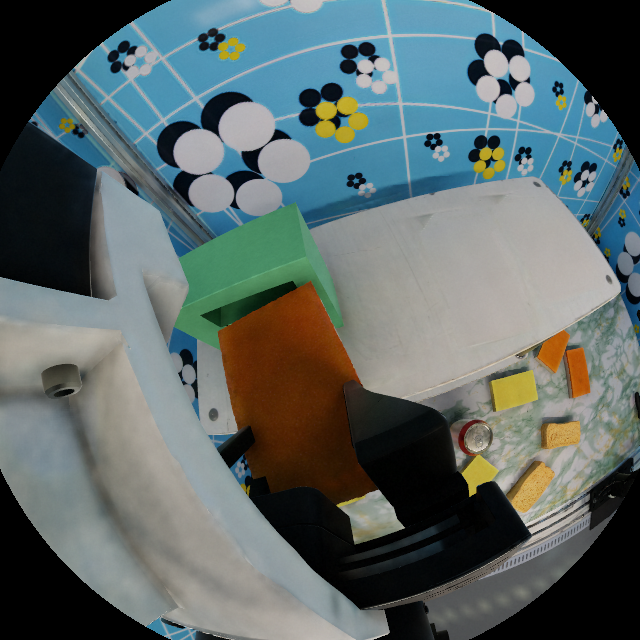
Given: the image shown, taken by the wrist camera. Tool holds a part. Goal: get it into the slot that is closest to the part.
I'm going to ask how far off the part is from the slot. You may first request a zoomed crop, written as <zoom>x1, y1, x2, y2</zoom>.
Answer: <zoom>170, 250, 480, 560</zoom>
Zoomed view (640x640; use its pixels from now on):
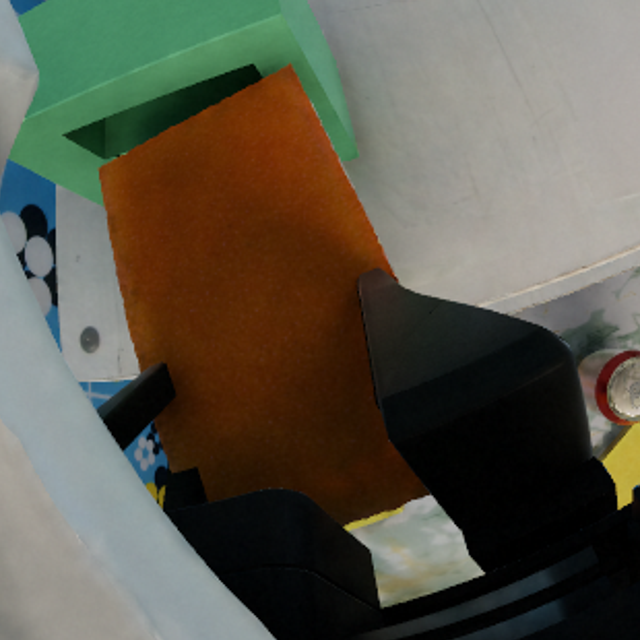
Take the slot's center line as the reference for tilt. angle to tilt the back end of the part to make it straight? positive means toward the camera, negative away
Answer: -6°
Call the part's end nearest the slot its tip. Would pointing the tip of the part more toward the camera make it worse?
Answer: No
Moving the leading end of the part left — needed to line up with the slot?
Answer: yes
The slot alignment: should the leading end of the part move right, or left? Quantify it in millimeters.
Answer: left, 11.2 mm
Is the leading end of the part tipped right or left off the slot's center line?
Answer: left
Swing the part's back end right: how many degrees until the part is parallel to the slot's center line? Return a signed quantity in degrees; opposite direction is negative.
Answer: -10
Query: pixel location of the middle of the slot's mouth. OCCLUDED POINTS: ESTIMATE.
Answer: [166, 117]
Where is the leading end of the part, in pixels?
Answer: [204, 132]
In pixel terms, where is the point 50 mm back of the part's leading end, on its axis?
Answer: [254, 283]
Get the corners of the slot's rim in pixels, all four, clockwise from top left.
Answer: [61, 134], [252, 62], [280, 100], [103, 160]
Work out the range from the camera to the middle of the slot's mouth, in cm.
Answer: 15.9 cm
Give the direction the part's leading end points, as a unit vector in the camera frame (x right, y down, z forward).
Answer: [-0.36, -0.80, 0.49]
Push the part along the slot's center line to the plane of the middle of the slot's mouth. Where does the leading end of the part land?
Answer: [202, 112]
